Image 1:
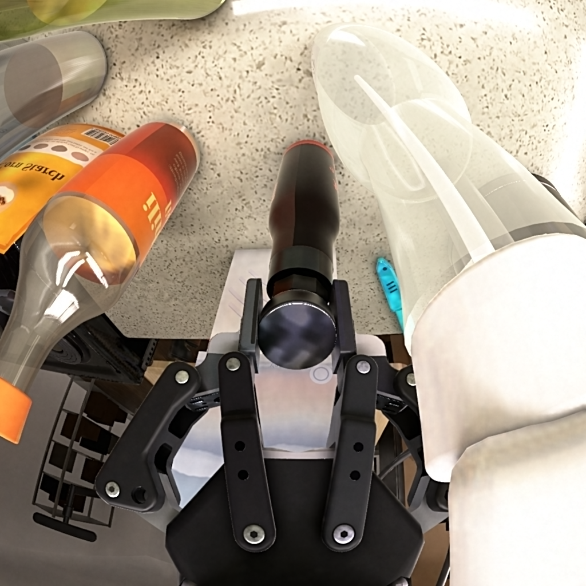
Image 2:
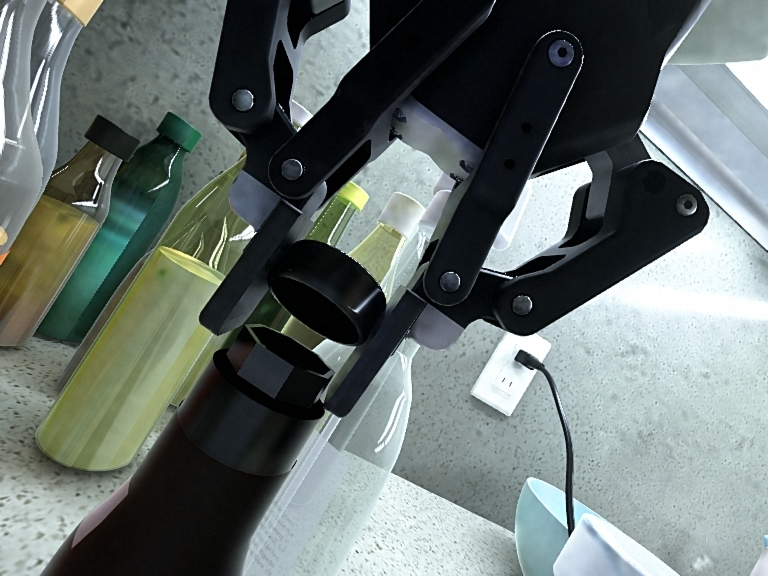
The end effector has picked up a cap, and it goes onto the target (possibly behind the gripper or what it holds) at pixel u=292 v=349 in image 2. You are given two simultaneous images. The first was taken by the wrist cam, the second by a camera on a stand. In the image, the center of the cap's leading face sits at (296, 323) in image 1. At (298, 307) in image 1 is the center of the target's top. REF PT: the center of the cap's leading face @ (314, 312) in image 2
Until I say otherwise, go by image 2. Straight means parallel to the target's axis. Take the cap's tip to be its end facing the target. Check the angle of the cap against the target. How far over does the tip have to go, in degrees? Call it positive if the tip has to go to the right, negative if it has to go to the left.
+4°
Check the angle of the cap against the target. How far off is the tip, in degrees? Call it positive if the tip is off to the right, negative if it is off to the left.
-4°
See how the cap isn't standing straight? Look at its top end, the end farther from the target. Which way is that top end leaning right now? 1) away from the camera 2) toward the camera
1
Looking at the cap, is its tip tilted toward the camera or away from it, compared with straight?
toward
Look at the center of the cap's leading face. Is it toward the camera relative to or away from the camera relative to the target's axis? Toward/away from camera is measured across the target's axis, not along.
Away
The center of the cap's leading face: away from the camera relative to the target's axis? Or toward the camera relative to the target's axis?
Away
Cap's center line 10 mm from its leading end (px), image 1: (296, 335)
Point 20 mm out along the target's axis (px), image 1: (296, 344)
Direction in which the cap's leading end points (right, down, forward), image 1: [-0.01, -0.38, 0.92]
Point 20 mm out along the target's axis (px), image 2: (332, 285)
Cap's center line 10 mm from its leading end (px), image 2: (334, 285)
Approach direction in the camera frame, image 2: [-0.53, 0.85, -0.03]
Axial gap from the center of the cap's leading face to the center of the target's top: 11 mm
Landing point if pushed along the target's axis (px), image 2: (292, 347)
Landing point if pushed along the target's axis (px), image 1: (297, 303)
